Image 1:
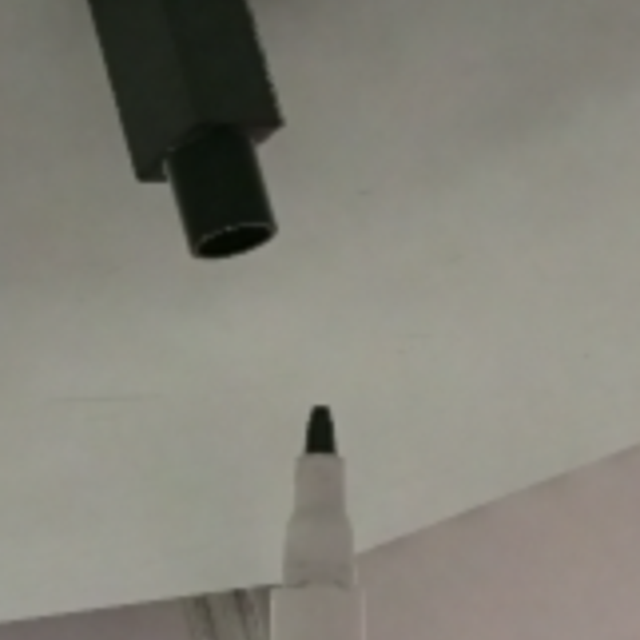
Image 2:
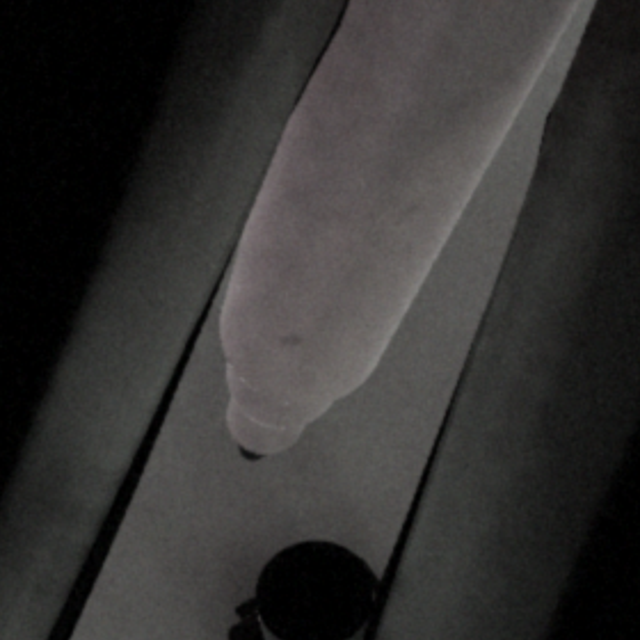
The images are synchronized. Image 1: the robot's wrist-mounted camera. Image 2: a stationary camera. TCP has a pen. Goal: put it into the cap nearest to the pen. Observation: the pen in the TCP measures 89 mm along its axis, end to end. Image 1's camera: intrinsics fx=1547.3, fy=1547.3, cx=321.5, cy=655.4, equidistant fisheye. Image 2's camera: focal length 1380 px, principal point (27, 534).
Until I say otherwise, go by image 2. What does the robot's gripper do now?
Tilt the pen's rear end 13.5 deg left and 9.3 deg to the far side, pivoting on its leading end. Shift the pen 2.1 mm right and 3.9 mm to the near side. Then guide it straight in.
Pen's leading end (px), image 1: (320, 406)
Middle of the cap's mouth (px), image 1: (234, 241)
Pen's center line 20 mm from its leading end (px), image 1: (318, 609)
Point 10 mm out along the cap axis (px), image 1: (260, 334)
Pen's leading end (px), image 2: (251, 449)
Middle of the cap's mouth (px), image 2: (313, 592)
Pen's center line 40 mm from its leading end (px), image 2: (398, 93)
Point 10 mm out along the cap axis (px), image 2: (303, 541)
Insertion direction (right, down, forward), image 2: [0.26, 0.41, 0.87]
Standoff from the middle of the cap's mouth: 18.0 mm
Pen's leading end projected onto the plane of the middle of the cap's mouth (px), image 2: (277, 554)
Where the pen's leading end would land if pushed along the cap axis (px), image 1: (272, 238)
